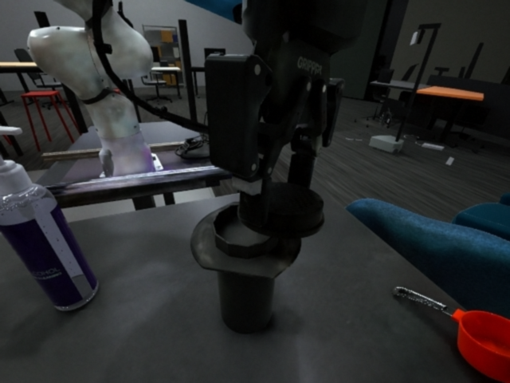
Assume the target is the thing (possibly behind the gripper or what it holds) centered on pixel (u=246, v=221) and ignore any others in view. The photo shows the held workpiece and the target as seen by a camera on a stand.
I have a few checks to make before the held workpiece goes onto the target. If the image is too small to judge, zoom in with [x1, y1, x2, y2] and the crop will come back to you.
[180, 120, 400, 340]
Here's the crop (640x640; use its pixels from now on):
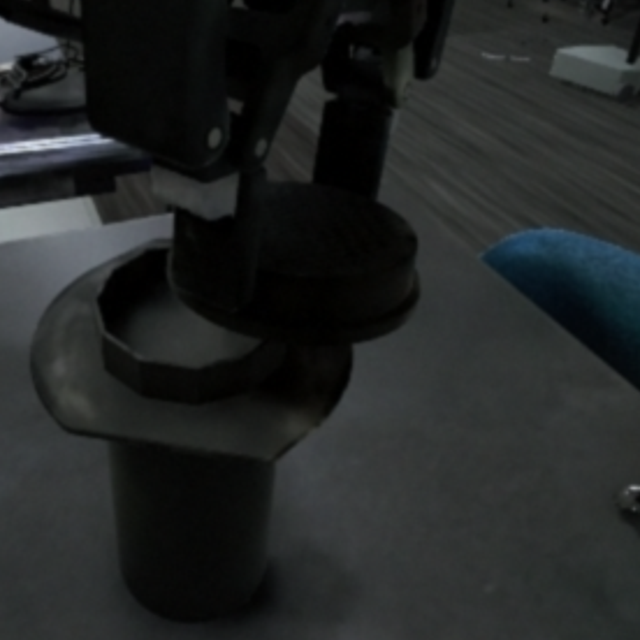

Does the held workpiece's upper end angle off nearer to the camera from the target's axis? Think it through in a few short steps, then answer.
If it were straight, the held workpiece would be seen about 53° from end-on
It's seen about 62° from end-on
Its upper end leans 62 - 53 = 9° further from the camera, so its leading end points nearer to the camera
=> No

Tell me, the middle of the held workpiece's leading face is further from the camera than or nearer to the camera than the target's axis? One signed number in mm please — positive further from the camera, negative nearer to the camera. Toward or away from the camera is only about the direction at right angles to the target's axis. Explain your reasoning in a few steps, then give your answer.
Leading end at (290,275), target at (192,296)
Gap along the axis ≈ 13.7 mm
Pushed straight on, it lands at (287,311)
Its miss has a component of 10.0 px nearer to the camera
Scale that way ≈ 2.03 px/mm
Offset = 10.0 / 2.03 = 4.9 mm
=> -4.9

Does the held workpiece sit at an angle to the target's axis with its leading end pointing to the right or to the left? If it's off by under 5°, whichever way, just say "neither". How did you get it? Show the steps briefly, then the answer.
Leading end at (290,275)
10 mm back along its center line: (294,246)
If it were straight, that would be at (293,248)
The difference has a component of 1.6 px to the right
At about 3.43 px/mm, that's 1.6 / 3.43 = 0.5 mm
Its upper end leans asin(0.5 / 10) = 3° that way, so its leading end points to the left
=> neither

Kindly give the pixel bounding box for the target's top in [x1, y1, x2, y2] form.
[93, 241, 291, 368]

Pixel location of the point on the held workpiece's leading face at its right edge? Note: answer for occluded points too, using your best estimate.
(415,287)

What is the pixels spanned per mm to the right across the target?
3.1

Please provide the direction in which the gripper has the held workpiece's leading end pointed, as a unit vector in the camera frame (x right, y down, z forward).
[-0.07, 0.92, 0.39]
